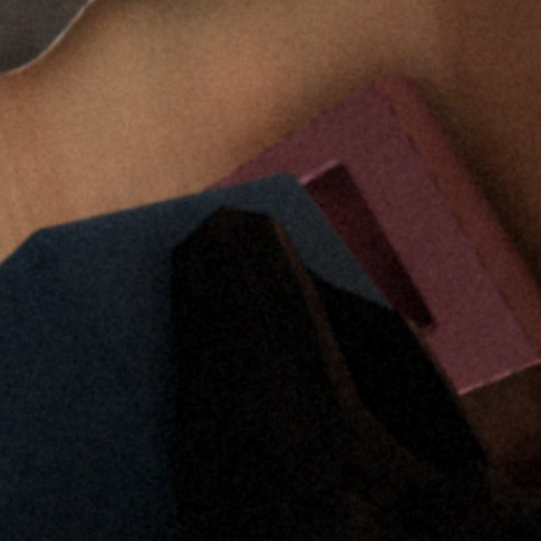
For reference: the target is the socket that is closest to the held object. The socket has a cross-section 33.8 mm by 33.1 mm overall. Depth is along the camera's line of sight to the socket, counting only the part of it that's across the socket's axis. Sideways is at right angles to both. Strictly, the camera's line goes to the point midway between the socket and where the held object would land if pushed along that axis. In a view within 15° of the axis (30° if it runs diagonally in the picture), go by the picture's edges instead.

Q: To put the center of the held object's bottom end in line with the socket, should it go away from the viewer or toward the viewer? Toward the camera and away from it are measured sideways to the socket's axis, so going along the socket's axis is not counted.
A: Away

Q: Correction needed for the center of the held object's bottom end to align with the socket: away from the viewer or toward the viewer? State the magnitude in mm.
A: 5 mm away

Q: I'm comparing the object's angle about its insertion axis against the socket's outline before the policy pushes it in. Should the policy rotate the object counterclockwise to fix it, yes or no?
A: No.

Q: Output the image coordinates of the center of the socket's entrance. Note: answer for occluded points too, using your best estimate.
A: (309, 283)

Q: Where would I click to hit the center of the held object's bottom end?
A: (279, 304)

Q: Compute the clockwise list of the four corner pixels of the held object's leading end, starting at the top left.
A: (160, 275), (293, 167), (419, 339), (266, 434)

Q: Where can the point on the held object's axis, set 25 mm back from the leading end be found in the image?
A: (202, 348)

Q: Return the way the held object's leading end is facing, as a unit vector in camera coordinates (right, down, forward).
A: [0.51, -0.12, 0.85]

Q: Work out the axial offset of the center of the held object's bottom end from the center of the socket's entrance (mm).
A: 24

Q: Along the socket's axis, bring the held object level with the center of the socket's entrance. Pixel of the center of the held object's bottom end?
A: (331, 272)

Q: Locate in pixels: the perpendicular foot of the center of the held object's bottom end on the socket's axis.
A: (254, 317)
